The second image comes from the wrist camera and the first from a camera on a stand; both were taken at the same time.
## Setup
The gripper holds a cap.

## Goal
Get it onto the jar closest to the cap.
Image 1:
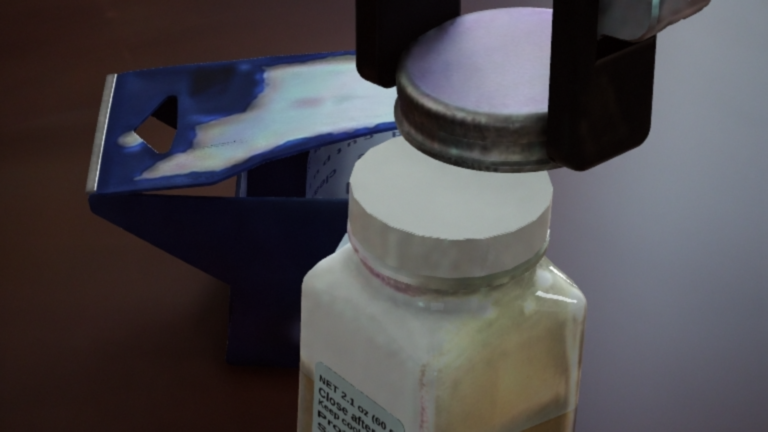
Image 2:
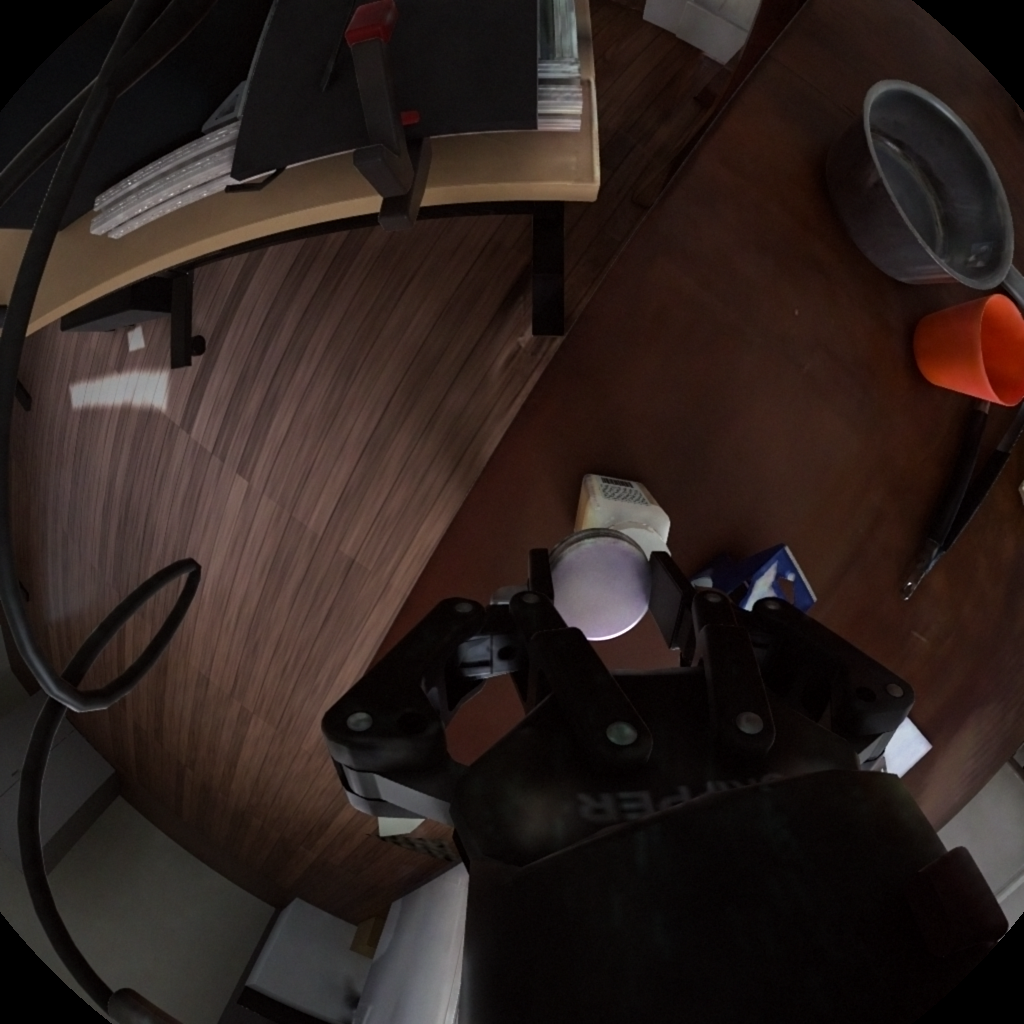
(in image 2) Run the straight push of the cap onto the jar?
Not yet. Tilt the cap's tail end 6° left, pivoting on its leading end. Shift the cap 15.8 mm right and 10.7 mm to the far side. Then guide it straight on.
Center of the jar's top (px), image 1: (451, 183)
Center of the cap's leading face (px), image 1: (517, 112)
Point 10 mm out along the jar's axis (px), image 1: (454, 138)
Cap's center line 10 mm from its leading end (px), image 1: (515, 63)
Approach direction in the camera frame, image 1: [-0.04, 0.84, 0.55]
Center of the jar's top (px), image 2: (630, 568)
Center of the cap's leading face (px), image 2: (595, 581)
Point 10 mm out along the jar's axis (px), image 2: (634, 577)
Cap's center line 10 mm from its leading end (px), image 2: (599, 591)
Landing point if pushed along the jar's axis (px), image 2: (591, 557)
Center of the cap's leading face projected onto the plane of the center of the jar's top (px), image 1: (507, 232)
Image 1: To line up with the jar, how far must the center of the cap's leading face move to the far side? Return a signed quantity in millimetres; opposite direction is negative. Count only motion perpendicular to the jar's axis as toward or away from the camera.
15.5
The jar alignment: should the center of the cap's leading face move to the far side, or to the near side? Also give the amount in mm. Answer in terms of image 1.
Far side, 15.5 mm
